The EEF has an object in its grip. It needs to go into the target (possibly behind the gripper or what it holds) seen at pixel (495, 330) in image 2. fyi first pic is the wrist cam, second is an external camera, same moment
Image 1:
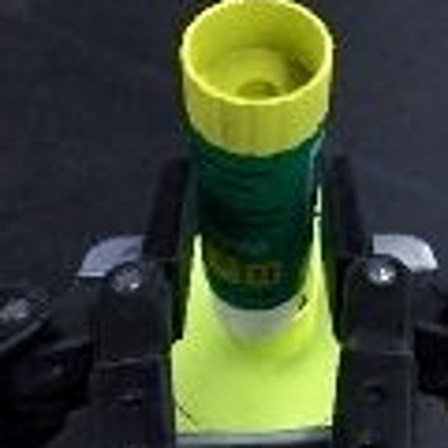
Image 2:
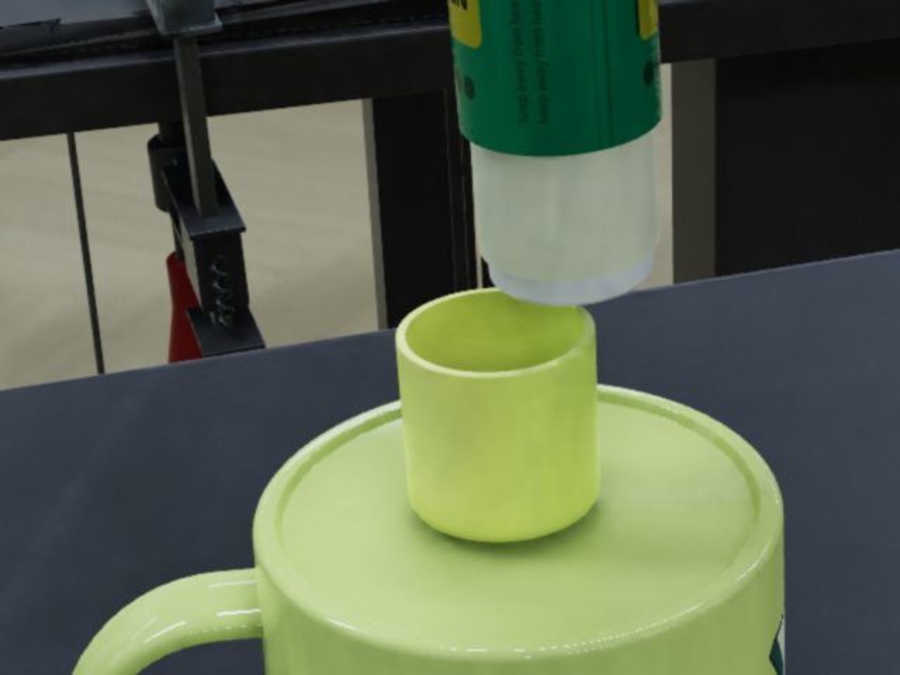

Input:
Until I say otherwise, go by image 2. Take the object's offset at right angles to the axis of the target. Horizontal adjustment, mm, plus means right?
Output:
-12.0 mm
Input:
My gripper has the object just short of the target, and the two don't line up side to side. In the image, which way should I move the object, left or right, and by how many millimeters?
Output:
Left, 12.0 mm
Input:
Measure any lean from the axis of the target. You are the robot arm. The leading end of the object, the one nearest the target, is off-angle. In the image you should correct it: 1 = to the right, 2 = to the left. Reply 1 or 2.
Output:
2
